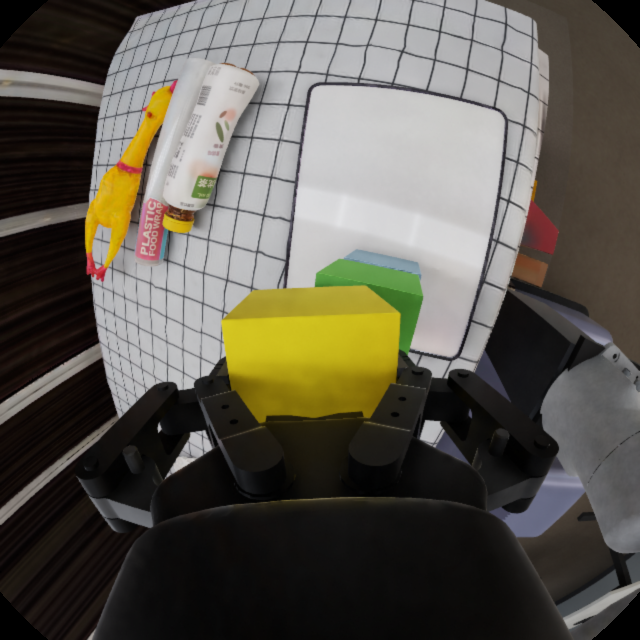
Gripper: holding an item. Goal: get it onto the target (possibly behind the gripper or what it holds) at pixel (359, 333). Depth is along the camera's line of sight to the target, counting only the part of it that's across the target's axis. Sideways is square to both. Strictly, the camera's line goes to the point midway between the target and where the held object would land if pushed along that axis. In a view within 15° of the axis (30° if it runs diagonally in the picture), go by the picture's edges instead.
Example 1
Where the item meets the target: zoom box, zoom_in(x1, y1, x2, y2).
zoom_in(100, 180, 430, 510)
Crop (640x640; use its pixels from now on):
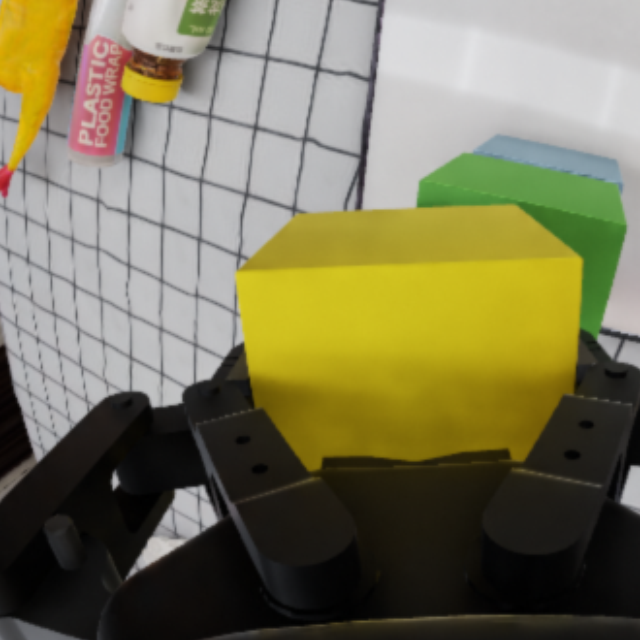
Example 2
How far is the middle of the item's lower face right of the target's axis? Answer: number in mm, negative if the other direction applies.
-24.9
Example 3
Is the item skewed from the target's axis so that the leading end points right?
no
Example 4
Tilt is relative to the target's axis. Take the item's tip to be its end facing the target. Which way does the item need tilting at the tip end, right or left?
Right
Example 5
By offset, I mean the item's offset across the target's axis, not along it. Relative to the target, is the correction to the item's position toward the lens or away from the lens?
Toward the lens
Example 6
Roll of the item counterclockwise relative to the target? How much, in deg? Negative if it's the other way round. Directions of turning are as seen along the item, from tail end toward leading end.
10.0
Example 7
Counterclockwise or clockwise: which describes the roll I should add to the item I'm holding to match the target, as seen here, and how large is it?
Clockwise, 10.0°.
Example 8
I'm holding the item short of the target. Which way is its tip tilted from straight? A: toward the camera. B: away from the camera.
B
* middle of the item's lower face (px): [410, 312]
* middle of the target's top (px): [503, 297]
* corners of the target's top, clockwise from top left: [417, 178], [629, 223], [578, 404], [395, 358]
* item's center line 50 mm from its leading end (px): [414, 380]
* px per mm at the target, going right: 2.9
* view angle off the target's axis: 23.8 degrees
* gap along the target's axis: 17.3 mm
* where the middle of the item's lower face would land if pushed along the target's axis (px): [424, 293]
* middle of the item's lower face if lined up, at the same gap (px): [495, 317]
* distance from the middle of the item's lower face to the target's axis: 28.5 mm
